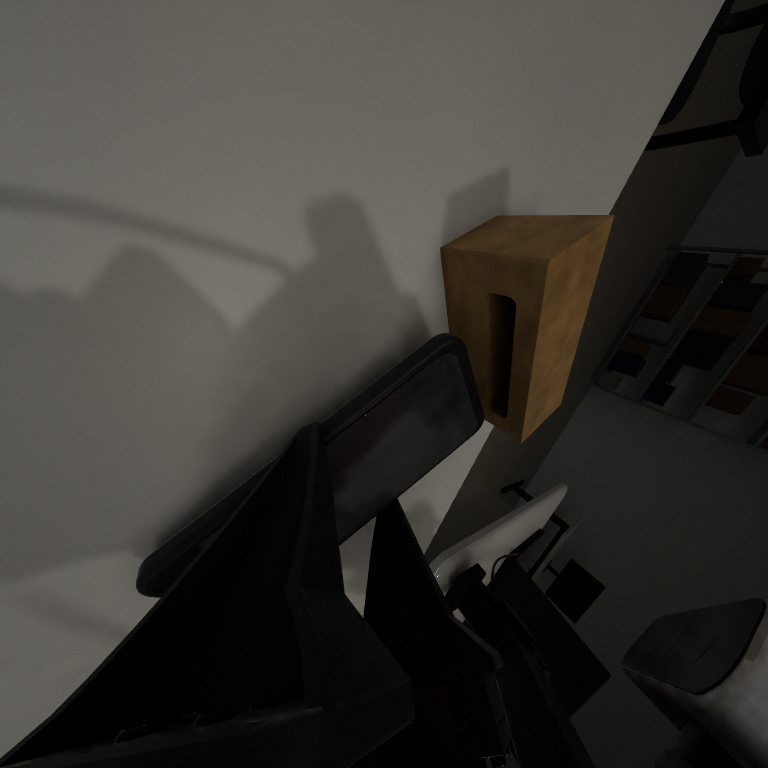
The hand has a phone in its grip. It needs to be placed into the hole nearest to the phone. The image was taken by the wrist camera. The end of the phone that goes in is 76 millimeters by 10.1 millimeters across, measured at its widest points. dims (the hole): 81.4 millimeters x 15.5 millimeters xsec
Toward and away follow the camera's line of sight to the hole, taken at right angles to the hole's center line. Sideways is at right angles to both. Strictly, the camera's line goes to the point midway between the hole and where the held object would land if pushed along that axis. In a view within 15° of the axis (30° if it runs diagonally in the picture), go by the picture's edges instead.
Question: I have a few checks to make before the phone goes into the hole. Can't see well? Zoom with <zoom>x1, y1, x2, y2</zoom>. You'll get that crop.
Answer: <zoom>280, 170, 600, 490</zoom>
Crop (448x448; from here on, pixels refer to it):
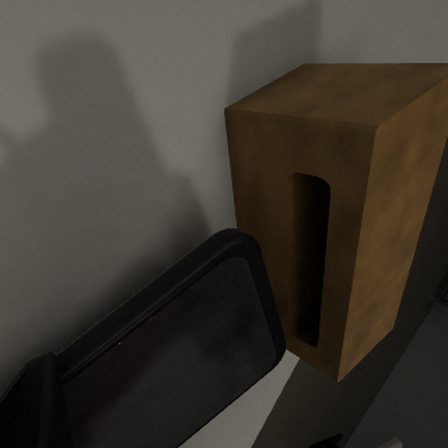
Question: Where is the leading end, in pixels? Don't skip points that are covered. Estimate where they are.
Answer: (269, 295)
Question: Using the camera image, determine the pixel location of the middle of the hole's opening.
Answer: (304, 273)
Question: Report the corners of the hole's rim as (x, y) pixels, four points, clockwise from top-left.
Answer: (287, 170), (331, 180), (317, 350), (288, 332)
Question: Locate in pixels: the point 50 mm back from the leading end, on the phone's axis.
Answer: (163, 380)
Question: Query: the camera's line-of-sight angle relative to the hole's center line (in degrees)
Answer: 52 degrees
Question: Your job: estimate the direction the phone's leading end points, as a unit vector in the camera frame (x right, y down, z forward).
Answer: [0.79, -0.61, 0.09]
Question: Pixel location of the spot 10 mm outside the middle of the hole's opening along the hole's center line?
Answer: (287, 288)
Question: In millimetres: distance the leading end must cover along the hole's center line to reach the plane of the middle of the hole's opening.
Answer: 18 mm
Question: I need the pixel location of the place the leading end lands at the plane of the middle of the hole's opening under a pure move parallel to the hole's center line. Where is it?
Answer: (300, 270)
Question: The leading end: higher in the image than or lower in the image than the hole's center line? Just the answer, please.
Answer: Higher
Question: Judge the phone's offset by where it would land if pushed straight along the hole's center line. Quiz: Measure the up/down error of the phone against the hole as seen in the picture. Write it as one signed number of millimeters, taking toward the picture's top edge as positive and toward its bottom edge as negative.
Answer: +2 mm
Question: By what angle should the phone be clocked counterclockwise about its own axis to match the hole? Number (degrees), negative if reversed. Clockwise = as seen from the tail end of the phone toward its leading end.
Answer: -1
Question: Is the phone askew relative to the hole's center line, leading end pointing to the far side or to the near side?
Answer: Near side
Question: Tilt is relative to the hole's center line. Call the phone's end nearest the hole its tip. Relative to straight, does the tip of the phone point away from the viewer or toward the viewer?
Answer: toward
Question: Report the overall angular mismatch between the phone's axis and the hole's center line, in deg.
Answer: 12 degrees
